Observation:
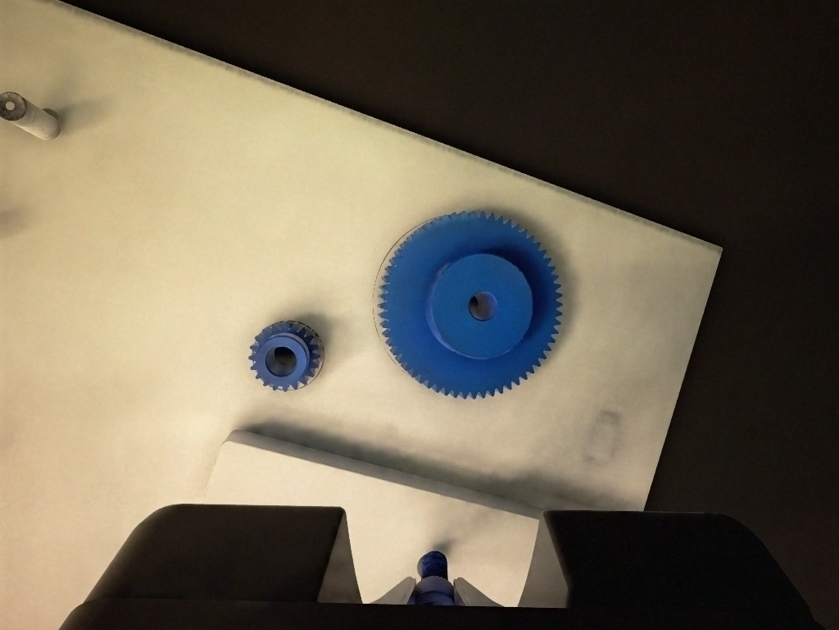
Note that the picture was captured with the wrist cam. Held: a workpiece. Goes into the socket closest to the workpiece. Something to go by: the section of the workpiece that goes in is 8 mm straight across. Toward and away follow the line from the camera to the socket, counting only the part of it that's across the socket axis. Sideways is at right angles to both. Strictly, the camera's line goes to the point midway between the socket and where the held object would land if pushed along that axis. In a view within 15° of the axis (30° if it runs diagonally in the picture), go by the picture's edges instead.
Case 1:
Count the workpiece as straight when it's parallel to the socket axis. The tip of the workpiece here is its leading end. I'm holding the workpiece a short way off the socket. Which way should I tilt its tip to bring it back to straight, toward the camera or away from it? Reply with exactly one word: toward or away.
toward
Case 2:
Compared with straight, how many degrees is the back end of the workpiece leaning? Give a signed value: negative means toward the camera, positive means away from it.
-5.0°
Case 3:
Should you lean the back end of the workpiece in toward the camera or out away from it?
away
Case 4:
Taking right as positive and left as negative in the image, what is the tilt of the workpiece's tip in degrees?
10.5°
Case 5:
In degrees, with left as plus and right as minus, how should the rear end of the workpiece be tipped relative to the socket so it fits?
-10.5°
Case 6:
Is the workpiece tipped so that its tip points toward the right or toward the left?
Its tip points toward the right.
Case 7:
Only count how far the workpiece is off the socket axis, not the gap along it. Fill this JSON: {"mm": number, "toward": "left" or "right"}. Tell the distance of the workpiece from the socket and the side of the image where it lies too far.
{"mm": 1.5, "toward": "right"}
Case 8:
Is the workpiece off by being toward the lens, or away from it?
Toward the lens, 2.9 mm.
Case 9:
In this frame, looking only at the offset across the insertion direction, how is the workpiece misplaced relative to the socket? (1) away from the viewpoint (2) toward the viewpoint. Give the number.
2
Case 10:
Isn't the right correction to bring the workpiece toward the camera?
No
